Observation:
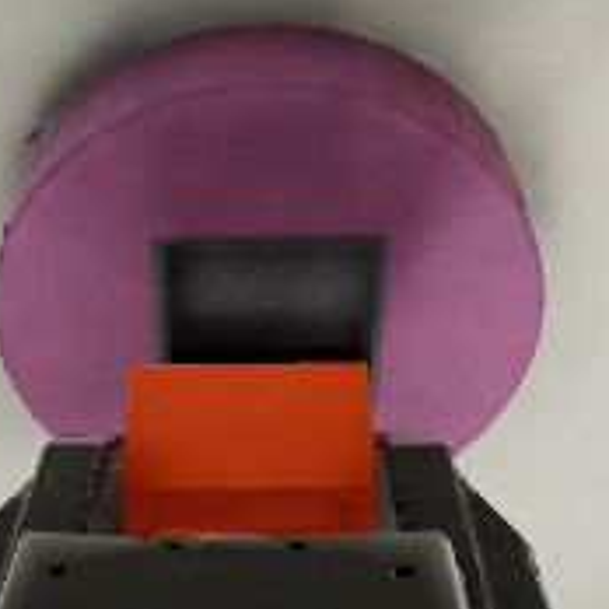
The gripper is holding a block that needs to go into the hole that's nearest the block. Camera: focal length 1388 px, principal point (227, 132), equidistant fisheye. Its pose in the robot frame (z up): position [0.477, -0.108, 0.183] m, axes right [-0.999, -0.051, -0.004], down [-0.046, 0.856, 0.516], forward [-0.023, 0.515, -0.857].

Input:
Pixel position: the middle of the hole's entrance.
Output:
(269, 328)
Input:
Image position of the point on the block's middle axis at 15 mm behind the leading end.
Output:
(249, 524)
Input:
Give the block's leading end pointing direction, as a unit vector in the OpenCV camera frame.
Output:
[0.01, -0.64, 0.77]
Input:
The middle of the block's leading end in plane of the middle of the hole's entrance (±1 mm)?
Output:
no
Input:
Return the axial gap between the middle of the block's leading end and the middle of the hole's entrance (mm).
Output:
24.1 mm
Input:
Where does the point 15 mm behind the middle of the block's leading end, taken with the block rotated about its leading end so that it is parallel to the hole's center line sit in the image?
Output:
(249, 513)
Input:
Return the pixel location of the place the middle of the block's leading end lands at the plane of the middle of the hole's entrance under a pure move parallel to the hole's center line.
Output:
(247, 326)
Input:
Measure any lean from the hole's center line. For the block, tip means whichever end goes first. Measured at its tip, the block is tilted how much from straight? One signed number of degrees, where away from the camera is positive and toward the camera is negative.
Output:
-9.0°
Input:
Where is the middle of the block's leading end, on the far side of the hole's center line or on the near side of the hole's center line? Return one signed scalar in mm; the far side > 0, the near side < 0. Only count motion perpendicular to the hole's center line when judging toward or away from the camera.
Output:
-0.5
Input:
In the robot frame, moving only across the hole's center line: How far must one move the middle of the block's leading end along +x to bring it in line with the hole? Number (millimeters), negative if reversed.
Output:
-3.3
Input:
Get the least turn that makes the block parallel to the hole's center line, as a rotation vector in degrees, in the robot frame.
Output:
[9, 0, 0]
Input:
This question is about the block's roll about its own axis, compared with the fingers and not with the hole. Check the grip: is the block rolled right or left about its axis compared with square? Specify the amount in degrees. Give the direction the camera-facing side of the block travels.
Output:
right, 0.7°
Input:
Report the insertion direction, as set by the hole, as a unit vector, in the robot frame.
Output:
[0.00, 0.00, -1.00]
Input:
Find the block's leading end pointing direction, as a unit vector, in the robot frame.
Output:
[0.01, -0.16, -0.99]
